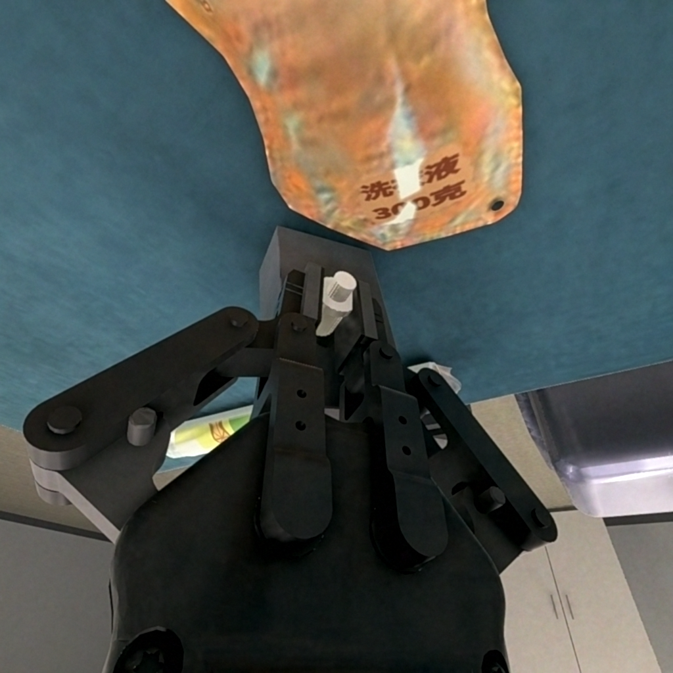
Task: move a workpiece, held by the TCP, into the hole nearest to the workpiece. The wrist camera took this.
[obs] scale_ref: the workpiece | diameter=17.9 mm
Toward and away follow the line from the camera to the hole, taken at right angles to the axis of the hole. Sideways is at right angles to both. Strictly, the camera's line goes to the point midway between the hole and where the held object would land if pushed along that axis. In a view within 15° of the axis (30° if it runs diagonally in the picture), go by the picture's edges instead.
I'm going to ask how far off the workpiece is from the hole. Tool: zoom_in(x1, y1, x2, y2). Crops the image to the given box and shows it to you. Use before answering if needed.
zoom_in(250, 260, 370, 380)
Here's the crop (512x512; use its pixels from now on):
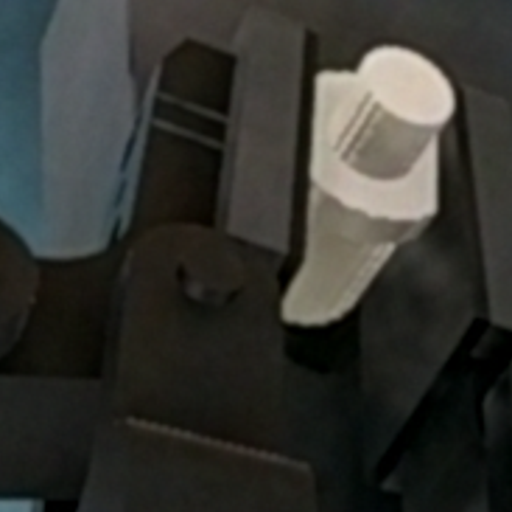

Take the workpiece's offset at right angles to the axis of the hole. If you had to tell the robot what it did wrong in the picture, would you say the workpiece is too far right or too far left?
I'd say it's too far left.

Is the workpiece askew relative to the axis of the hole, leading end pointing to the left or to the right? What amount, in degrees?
left, 0.2°
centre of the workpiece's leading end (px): (289, 267)
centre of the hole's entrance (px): (319, 299)
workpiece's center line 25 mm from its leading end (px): (394, 106)
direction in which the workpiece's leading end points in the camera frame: [-0.42, 0.56, 0.72]
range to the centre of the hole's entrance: 16.2 cm
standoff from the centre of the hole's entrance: 3.2 mm
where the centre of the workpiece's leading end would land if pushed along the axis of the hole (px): (277, 286)
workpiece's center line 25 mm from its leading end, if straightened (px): (394, 105)
